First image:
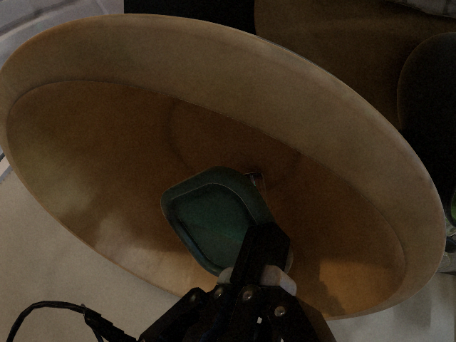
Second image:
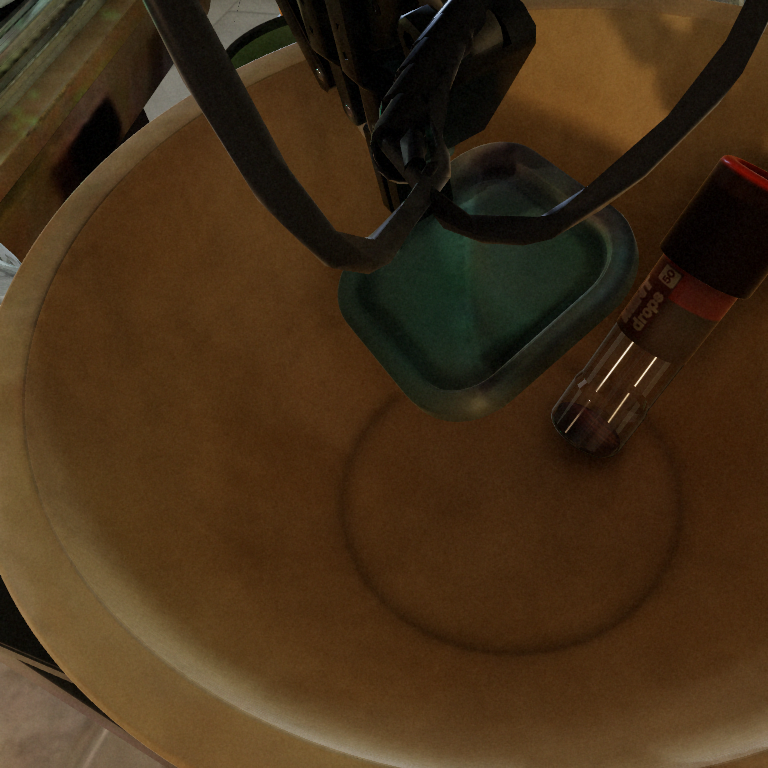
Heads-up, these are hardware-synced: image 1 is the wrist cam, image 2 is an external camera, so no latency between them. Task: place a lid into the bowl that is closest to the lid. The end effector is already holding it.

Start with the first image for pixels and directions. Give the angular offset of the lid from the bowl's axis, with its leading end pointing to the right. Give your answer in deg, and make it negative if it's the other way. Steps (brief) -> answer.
Leading end at (222, 231)
10 mm back along its center line: (215, 240)
If it were straight, that would be at (218, 243)
The difference has a component of 4.3 px to the left
At about 1.43 px/mm, that's 4.3 / 1.43 = 3.0 mm
Its rear end leans asin(3.0 / 10) = 17° that way, so its leading end points to the right
So: 17
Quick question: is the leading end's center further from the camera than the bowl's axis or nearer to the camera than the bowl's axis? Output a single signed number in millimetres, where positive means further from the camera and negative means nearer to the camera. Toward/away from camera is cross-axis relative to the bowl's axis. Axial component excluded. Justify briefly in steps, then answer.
The first image: leading end at (222, 231), bowl at (202, 207)
The second image: leading end at (478, 278), bowl at (504, 372)
Let g be the gap along the axis, d the offset away from the first image's camera, and s the offset to the right in the first image
s ≈ 21.2 mm
In the first image it looks 10.2 mm out along the axis: 0.88 g + 0.48 d - 0.03 s = 10.2
In the second image it looks -7.4 mm across the axis (right is positive): 0.92 d + 0.39 s = -7.4
Solving: g = 21.6 mm, d = -17.0 mm
So: -17.0
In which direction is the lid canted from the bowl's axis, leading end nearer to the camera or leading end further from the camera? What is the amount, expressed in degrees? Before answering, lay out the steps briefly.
Leading end at (222, 231)
10 mm back along its center line: (215, 240)
If it were straight, that would be at (218, 243)
The difference has a component of 1.1 px nearer to the camera
At about 0.52 px/mm, that's 1.1 / 0.52 = 2.1 mm
Its rear end leans asin(2.1 / 10) = 12° that way, so its leading end points further from the camera
So: Further, 12°
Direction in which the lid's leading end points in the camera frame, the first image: [0.50, -0.44, 0.75]
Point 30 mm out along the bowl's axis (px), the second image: (501, 313)
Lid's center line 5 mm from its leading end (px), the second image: (473, 270)
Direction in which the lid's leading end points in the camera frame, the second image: [0.45, 0.41, 0.79]
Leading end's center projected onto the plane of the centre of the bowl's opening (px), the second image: (481, 319)
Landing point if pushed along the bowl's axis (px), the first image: (230, 207)
